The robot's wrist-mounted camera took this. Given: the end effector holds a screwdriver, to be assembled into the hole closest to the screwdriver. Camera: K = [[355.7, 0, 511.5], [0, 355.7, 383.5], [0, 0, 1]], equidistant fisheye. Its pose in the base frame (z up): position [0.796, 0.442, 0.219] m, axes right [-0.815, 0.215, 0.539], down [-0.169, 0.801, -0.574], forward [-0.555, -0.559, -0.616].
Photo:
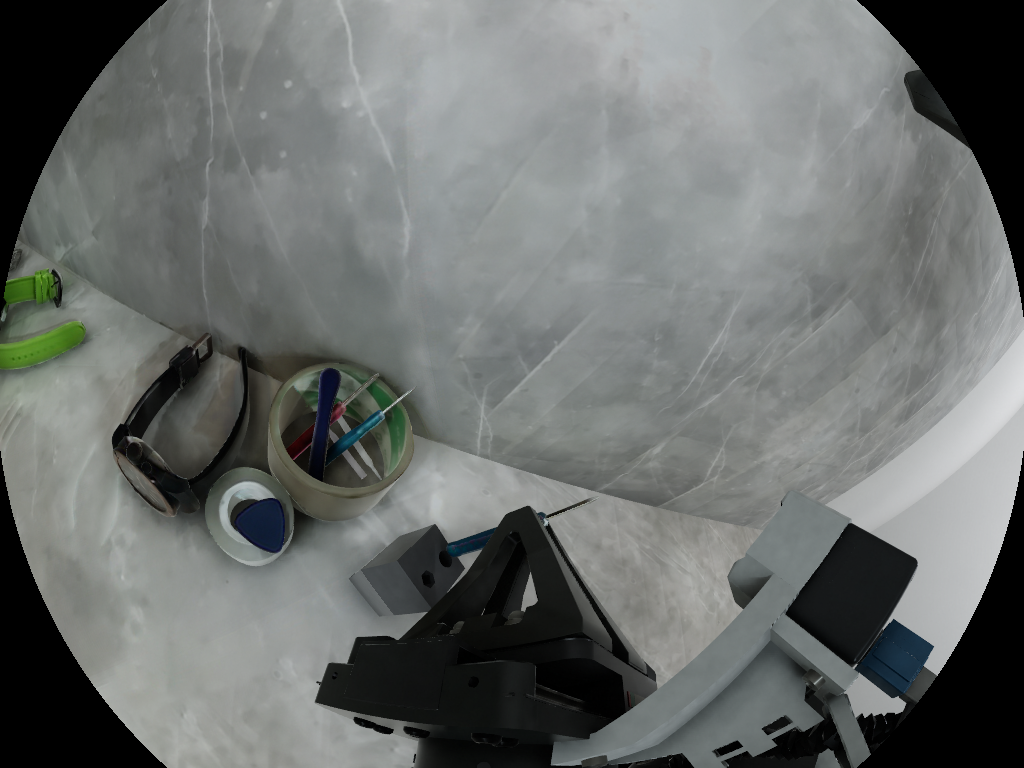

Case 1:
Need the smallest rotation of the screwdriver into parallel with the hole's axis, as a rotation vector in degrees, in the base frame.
[-1, 3, 0]
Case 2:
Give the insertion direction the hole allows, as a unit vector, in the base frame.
[0.39, 0.00, -0.92]
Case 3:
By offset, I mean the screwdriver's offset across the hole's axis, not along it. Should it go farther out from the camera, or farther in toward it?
Farther in toward the camera, 3.4 mm.
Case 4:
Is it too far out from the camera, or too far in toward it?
Too far out from the camera, 3.4 mm.
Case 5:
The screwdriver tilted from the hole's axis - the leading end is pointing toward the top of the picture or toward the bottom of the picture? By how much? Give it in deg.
1 deg down
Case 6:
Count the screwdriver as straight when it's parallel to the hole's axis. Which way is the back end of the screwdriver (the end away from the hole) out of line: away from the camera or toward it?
Away from the camera
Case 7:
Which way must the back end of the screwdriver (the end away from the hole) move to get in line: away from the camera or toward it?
Toward it
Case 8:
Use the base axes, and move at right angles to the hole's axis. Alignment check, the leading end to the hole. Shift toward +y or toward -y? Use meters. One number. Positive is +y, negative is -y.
0.0042
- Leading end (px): [449, 550]
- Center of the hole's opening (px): [445, 559]
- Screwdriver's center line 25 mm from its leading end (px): [489, 538]
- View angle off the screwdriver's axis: 53 deg
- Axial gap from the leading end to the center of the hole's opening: 0.0011 m
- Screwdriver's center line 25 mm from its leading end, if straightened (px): [488, 539]
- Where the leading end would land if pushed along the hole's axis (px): [447, 551]
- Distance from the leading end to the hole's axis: 0.0050 m
